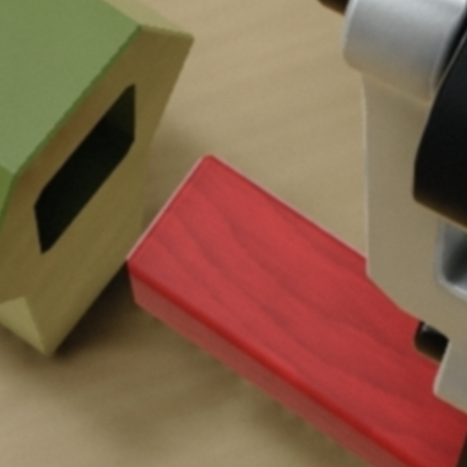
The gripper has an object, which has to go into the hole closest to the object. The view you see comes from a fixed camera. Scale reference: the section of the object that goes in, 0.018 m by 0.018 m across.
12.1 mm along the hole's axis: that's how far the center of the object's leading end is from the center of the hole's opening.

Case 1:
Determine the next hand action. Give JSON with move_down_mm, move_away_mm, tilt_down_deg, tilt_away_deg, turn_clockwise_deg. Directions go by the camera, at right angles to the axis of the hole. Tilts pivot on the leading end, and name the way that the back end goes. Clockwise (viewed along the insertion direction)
{"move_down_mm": 0.0, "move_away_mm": 0.1, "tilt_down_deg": 0, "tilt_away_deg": -1, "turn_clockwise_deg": 6}
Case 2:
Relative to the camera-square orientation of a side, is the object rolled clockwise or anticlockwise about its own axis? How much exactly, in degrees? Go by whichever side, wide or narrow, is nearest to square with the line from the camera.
clockwise, 12°
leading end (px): [165, 224]
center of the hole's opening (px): [87, 170]
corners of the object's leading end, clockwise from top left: [206, 144], [207, 188], [126, 298], [118, 264]
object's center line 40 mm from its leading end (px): [437, 410]
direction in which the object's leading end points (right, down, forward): [-0.82, -0.55, 0.17]
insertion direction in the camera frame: [-0.81, -0.55, 0.18]
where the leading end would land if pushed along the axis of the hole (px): [87, 170]
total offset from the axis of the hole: 0.1 mm
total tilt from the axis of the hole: 1°
